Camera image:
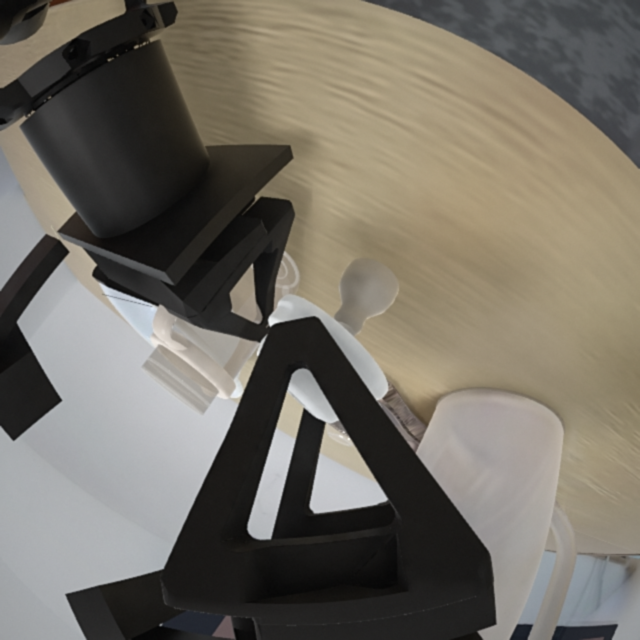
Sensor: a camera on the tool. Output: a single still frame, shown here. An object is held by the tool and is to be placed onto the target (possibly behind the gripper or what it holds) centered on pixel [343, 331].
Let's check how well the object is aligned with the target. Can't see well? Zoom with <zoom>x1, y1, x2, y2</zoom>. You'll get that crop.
<zoom>270, 240, 470, 440</zoom>
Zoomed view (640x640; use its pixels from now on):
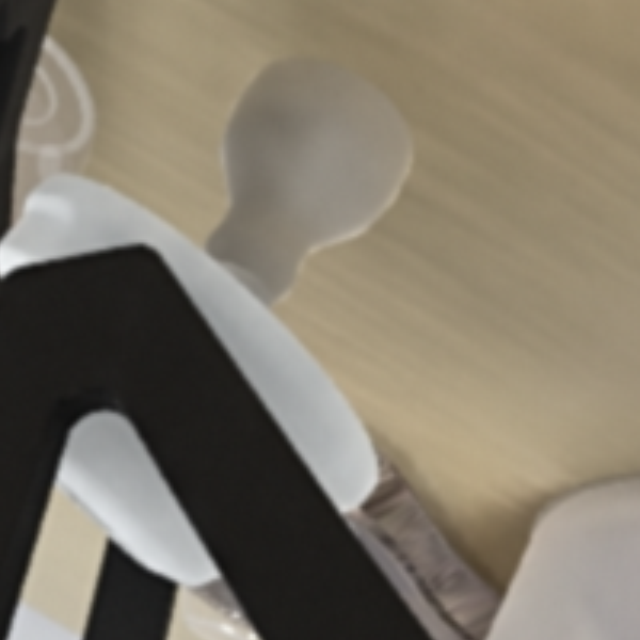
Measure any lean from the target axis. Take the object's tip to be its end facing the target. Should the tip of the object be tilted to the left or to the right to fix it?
The tip should be tilted to the left.
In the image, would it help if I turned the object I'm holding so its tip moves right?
No
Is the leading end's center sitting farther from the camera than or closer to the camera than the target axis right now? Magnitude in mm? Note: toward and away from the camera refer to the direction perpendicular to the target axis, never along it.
closer, 2.1 mm
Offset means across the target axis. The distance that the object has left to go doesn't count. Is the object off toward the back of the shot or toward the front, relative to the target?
Toward the front
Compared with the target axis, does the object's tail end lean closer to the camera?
no
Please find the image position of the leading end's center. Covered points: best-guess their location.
(205, 337)
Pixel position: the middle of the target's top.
(233, 291)
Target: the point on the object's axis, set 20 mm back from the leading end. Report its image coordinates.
(86, 464)
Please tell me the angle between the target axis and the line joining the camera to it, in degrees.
61°
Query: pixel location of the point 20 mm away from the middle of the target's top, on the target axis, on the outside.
(155, 425)
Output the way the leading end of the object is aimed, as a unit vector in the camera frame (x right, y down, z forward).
[0.68, -0.69, 0.26]
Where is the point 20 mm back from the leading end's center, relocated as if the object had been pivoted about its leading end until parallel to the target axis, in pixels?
(121, 481)
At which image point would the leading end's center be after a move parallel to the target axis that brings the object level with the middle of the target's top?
(237, 283)
